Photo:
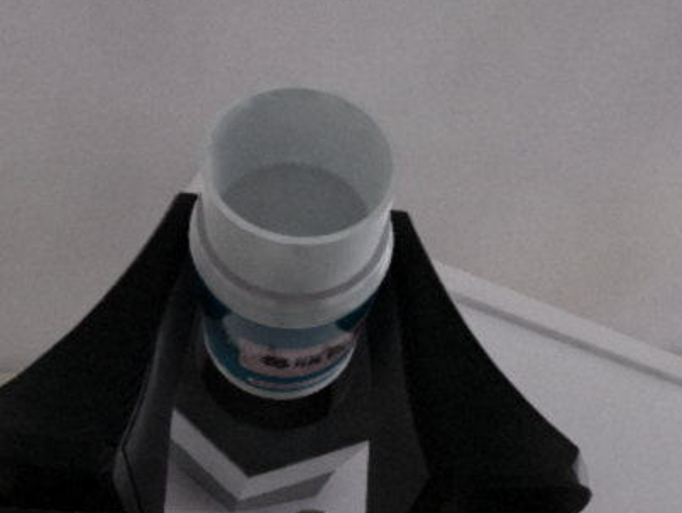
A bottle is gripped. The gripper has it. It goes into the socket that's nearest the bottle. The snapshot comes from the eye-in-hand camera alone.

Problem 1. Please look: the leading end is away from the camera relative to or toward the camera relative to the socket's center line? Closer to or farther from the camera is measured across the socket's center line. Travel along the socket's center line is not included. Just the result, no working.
away
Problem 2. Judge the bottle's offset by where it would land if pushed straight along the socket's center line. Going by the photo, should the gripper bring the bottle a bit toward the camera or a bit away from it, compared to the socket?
A bit toward the camera, 2.3 mm.
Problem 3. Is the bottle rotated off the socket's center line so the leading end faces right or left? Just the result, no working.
right
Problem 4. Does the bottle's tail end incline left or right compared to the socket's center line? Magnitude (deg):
left, 3°
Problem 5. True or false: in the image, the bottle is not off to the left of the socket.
False
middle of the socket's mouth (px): (277, 350)
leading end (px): (280, 328)
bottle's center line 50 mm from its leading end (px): (293, 220)
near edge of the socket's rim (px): (254, 426)
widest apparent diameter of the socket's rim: 163 px
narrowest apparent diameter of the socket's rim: 152 px
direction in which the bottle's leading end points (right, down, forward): [-0.05, 0.54, 0.84]
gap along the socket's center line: 9.2 mm
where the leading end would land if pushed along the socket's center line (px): (276, 341)
